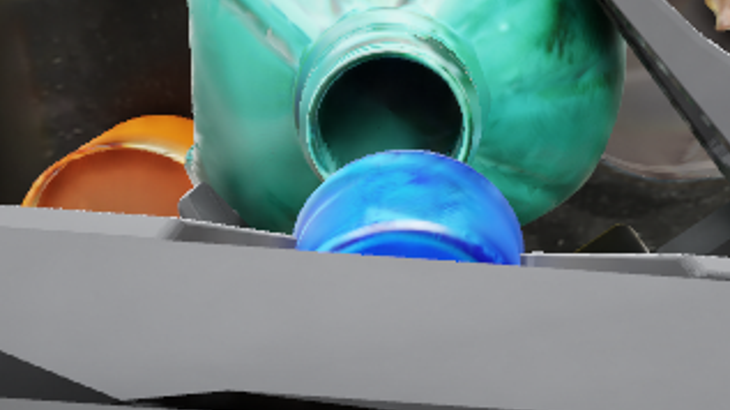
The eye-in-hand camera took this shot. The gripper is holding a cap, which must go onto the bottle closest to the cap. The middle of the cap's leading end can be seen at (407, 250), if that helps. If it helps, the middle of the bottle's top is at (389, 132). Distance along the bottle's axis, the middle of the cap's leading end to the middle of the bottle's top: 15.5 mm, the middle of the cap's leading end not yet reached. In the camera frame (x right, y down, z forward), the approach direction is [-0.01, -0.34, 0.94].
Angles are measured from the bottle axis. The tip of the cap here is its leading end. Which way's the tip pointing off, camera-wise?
Toward the camera.
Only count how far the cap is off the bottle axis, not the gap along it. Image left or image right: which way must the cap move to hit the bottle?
Image left
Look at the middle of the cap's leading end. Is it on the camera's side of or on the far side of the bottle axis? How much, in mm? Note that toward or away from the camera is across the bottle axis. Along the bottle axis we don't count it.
14.5 mm to the far side
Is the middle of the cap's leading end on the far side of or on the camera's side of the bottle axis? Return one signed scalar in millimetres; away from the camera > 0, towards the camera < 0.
14.5
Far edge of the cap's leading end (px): (408, 342)
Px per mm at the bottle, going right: 6.2
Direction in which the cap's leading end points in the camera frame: [0.01, -0.52, 0.86]
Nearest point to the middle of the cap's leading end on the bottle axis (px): (389, 158)
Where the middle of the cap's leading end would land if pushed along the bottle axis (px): (406, 217)
